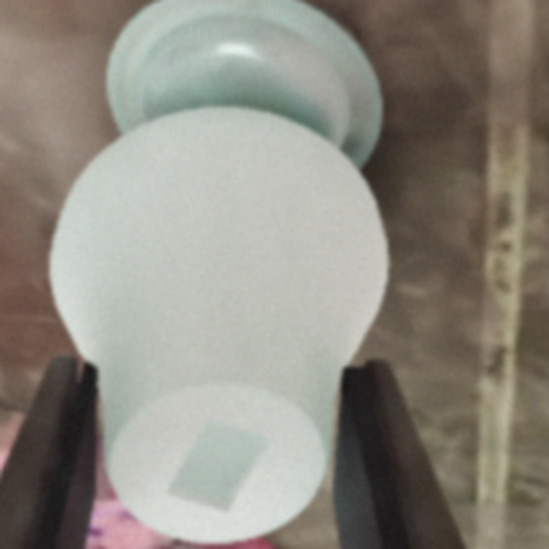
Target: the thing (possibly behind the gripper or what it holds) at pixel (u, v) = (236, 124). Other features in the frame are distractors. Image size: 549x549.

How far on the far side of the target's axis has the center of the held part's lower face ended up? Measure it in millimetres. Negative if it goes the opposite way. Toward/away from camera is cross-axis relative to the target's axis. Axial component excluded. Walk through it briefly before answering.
Leading end at (221, 246), target at (236, 124)
Gap along the axis ≈ 8.8 mm
Pushed straight on, it lands at (231, 211)
Its miss has a component of 85.0 px farther from the camera
Scale that way ≈ 4.03 px/mm
Offset = 85.0 / 4.03 = 21.1 mm
Answer: 21.1

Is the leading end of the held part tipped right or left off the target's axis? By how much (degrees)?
8° left

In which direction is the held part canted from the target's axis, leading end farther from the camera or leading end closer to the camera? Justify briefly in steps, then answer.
Leading end at (221, 246)
30 mm back along its center line: (219, 369)
If it were straight, that would be at (181, 394)
The difference has a component of 27.3 px closer to the camera
At about 4.01 px/mm, that's 27.3 / 4.01 = 6.8 mm
Its back end leans asin(6.8 / 30) = 13° that way, so its leading end points farther from the camera
Answer: Farther
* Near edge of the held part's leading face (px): (256, 106)
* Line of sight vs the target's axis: 41°
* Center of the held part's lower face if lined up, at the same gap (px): (226, 157)
